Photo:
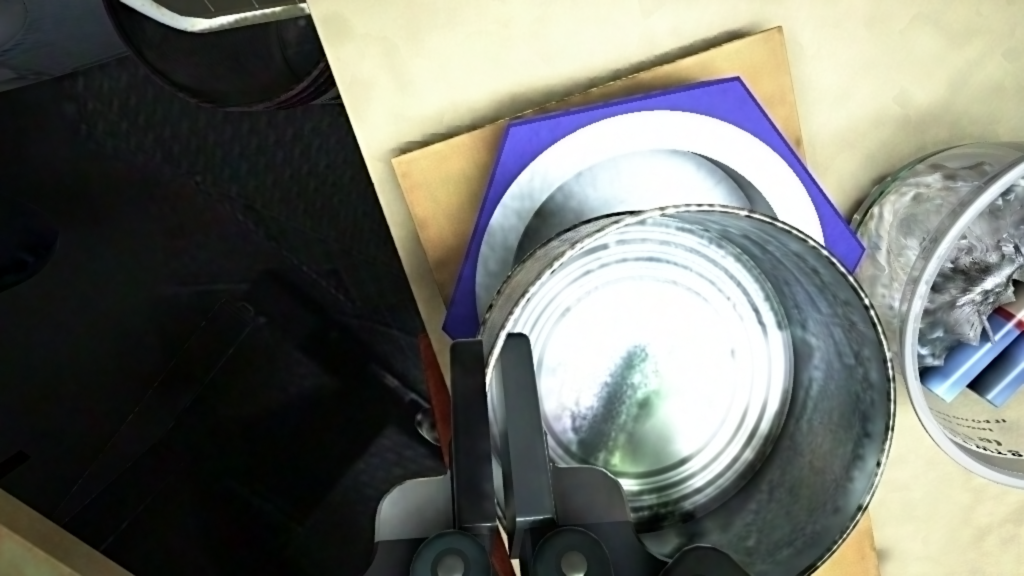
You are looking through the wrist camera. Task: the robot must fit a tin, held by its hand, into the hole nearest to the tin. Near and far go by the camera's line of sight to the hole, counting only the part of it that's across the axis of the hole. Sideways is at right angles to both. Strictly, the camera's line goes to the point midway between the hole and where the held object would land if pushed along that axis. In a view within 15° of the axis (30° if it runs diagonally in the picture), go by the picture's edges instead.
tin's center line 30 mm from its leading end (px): (683, 413)
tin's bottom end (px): (635, 376)
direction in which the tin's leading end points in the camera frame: [-0.12, -0.11, 0.99]
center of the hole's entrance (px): (649, 290)
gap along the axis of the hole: 37 mm
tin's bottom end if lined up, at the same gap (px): (680, 334)
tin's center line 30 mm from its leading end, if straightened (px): (663, 438)
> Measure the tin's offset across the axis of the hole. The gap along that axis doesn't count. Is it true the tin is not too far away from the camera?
No
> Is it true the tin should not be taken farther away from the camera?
Yes
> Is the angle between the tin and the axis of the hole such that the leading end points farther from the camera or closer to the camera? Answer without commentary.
farther
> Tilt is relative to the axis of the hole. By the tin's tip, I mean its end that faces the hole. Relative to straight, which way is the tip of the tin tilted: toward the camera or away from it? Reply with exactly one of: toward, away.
away
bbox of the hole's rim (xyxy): [509, 148, 791, 415]
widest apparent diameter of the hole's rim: 286 px
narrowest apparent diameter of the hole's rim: 262 px
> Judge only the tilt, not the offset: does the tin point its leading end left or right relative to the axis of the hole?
left
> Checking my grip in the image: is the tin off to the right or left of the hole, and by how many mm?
Left, 15 mm
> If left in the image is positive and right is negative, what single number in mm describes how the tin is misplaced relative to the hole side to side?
+15 mm
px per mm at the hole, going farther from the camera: 3.1
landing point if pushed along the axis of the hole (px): (613, 325)
